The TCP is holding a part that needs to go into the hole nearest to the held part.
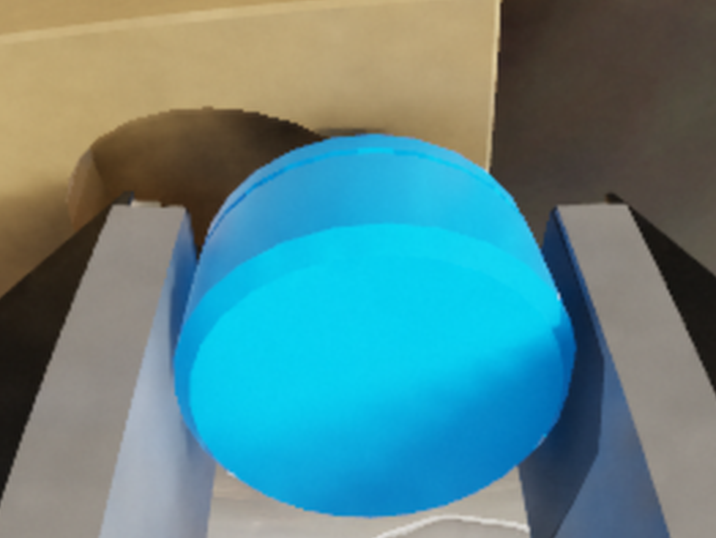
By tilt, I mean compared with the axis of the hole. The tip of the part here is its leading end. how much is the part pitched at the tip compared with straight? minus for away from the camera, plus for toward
-21°

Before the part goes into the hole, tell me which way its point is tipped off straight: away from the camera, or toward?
Away

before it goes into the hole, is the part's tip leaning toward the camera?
no

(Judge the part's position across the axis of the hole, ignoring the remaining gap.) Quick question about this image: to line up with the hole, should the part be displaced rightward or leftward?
It should be displaced leftward.

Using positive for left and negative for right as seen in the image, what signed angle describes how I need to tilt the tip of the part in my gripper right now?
2°

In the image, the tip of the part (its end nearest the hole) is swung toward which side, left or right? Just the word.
right

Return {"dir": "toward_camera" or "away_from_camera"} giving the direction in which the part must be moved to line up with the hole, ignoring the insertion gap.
{"dir": "away_from_camera"}

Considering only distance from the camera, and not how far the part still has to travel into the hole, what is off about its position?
It is too close to the camera

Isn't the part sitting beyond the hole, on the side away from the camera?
No
